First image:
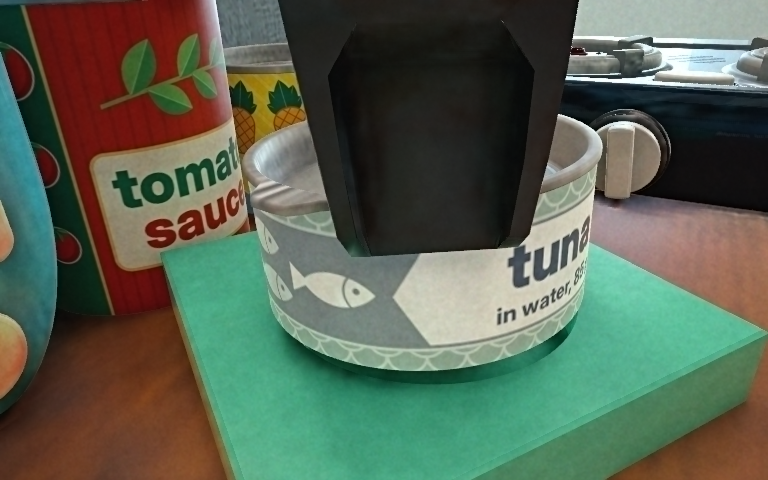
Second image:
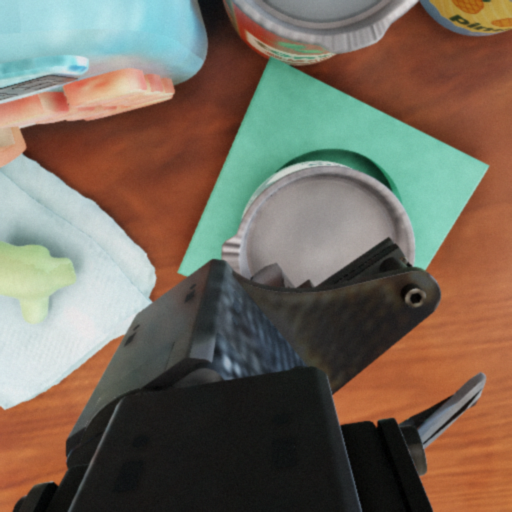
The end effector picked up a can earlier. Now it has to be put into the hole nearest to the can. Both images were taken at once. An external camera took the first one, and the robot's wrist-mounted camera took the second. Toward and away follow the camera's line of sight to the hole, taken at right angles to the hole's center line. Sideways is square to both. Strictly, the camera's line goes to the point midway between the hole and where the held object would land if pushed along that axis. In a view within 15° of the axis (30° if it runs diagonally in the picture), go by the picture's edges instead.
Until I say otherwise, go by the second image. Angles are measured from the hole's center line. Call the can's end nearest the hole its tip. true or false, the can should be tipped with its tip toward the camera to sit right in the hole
true
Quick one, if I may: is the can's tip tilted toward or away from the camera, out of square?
Away
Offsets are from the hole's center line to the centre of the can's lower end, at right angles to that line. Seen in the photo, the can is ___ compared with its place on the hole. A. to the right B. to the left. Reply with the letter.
B
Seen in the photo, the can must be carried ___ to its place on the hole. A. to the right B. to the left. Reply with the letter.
A
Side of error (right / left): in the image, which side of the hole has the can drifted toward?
Left
